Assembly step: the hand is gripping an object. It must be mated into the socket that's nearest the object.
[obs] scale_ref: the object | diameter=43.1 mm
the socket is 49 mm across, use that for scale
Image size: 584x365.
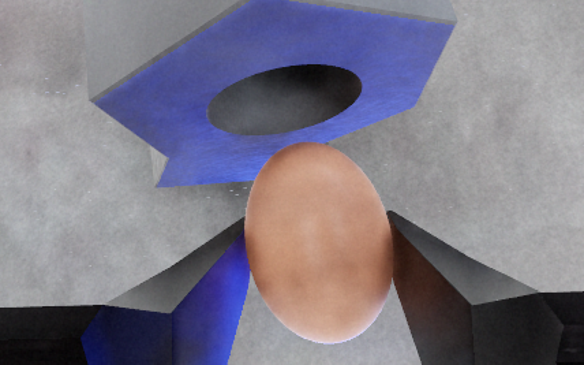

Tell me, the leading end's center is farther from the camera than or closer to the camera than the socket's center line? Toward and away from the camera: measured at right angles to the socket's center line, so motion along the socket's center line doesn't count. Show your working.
Leading end at (296, 143), socket at (285, 105)
Gap along the axis ≈ 15.5 mm
Pushed straight in, it lands at (286, 95)
Its miss has a component of 10.1 px closer to the camera
Scale that way ≈ 1.35 px/mm
Offset = 10.1 / 1.35 = 7.5 mm
So: Closer
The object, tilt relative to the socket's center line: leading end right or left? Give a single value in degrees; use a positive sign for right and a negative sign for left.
-1
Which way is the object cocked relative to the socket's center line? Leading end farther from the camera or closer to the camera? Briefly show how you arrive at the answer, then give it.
If it were straight, the object would be seen about 72° from end-on
It's seen about 100° from end-on
Its tail end leans 100 - 72 = 28° farther from the camera, so its leading end points closer to the camera
So: Closer
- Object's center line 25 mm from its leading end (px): (315, 224)
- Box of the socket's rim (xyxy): [206, 64, 361, 135]
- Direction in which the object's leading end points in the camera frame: [-0.21, -0.96, -0.19]
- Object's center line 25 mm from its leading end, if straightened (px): (315, 230)
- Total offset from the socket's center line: 7.5 mm
